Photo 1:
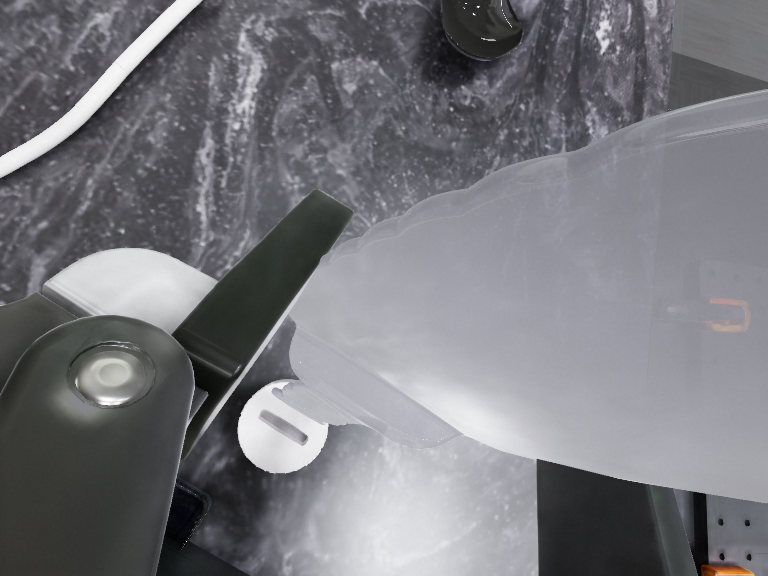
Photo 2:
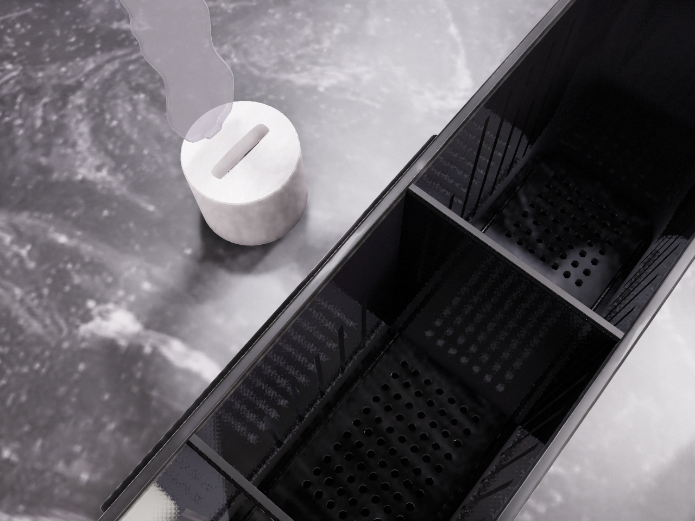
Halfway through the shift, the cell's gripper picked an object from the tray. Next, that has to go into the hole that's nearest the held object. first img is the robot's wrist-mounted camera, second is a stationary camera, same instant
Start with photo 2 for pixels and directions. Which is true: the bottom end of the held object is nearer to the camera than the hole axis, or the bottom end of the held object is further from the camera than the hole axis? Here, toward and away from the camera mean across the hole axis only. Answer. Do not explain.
Further

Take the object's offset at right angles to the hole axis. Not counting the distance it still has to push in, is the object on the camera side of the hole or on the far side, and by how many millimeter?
On the far side, 8.5 mm.

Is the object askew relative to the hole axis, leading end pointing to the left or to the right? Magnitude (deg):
1° right

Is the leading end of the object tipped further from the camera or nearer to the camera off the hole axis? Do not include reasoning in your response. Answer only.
Nearer

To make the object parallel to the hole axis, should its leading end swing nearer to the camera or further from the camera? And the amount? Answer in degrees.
11° further
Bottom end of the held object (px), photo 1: (294, 405)
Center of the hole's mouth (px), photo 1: (283, 427)
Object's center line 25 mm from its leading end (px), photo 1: (303, 404)
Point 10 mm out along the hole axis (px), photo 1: (282, 430)
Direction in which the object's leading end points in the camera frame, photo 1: [-0.34, 0.26, 0.91]
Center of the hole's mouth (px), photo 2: (240, 150)
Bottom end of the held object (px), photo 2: (214, 134)
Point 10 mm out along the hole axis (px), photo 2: (235, 135)
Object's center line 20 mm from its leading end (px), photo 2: (198, 93)
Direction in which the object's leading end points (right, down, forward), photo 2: [0.12, 0.54, 0.83]
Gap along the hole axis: 1.2 mm
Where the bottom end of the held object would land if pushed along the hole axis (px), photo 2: (214, 136)
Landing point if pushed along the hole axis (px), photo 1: (294, 405)
